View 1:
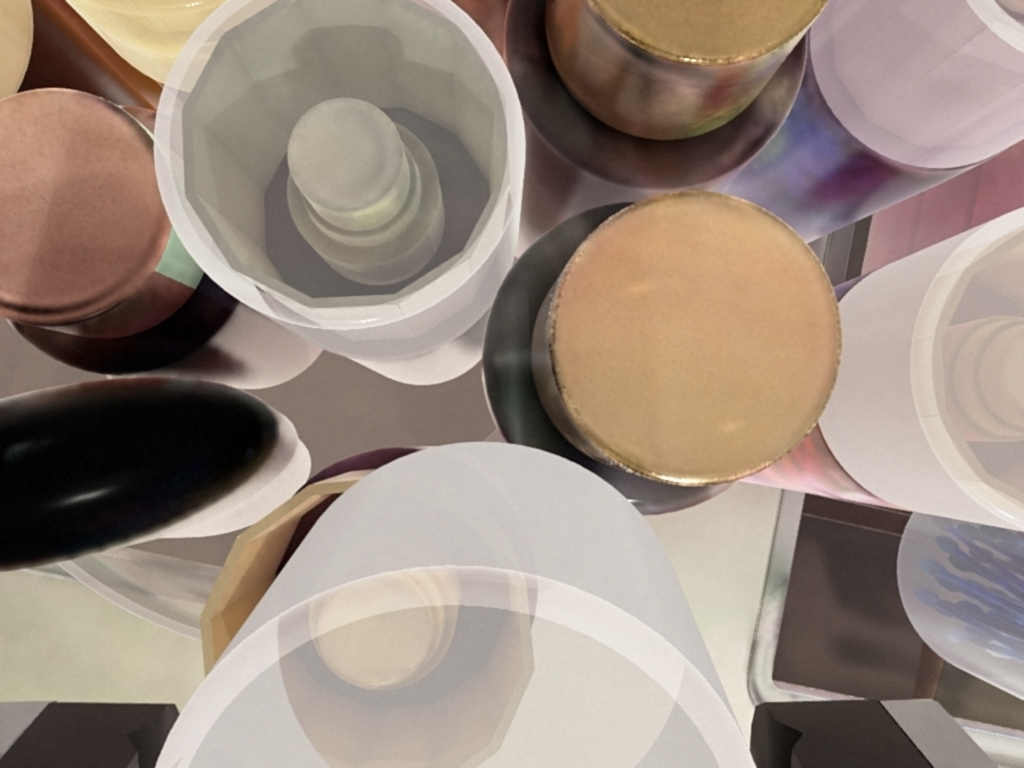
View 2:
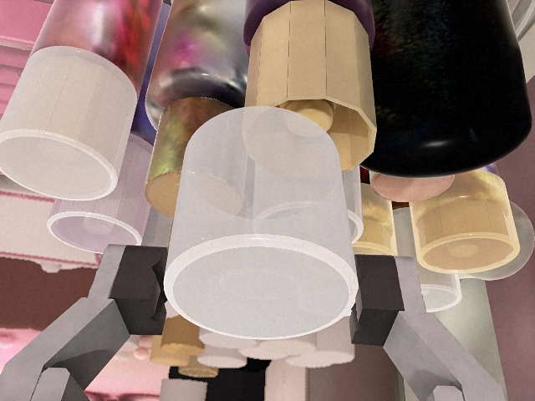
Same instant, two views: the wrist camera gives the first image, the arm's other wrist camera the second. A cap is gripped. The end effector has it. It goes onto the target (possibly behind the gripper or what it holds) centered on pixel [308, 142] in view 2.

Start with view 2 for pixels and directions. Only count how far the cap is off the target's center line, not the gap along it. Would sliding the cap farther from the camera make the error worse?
Yes
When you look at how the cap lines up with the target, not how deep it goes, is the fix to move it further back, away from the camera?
No
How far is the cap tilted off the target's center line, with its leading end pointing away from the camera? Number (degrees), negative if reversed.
11
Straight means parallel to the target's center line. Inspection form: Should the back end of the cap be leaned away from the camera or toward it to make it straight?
The back end should be leaned 11° away from the camera.
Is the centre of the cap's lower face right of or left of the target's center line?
Left
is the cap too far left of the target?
yes
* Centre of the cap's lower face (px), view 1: (482, 641)
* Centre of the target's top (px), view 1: (368, 643)
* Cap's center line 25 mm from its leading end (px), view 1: (474, 744)
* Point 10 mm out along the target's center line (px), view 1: (359, 661)
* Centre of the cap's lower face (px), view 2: (261, 169)
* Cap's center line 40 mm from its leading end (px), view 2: (259, 277)
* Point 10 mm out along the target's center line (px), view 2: (308, 168)
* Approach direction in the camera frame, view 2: [0.05, -0.86, 0.51]
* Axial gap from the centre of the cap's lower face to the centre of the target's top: 10 mm
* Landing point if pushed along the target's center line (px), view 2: (263, 145)
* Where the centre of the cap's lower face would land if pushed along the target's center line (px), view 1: (481, 626)
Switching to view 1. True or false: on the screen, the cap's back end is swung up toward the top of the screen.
False
